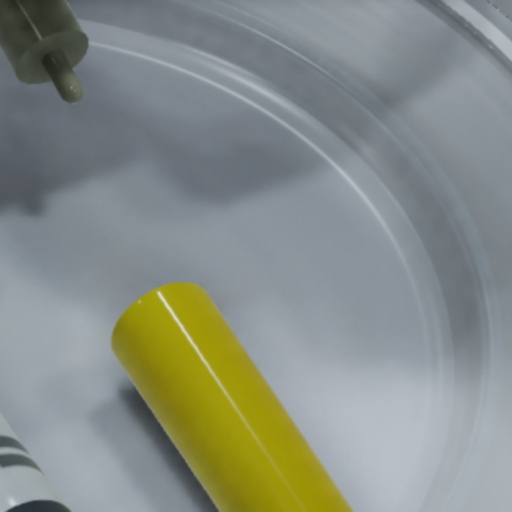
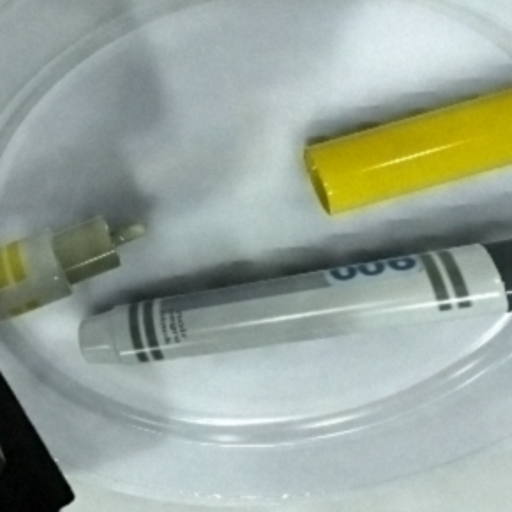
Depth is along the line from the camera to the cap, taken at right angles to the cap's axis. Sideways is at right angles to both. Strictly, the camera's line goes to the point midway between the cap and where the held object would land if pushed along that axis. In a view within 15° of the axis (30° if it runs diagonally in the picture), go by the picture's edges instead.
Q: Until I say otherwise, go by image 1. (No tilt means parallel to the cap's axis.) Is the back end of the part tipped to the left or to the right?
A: right
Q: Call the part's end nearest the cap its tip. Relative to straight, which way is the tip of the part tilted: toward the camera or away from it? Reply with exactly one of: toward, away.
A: away
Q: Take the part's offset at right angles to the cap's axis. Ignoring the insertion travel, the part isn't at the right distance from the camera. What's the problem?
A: It's too close to the camera.
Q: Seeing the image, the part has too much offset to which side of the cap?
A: The right
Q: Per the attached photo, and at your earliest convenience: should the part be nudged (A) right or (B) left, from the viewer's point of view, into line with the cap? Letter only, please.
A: B
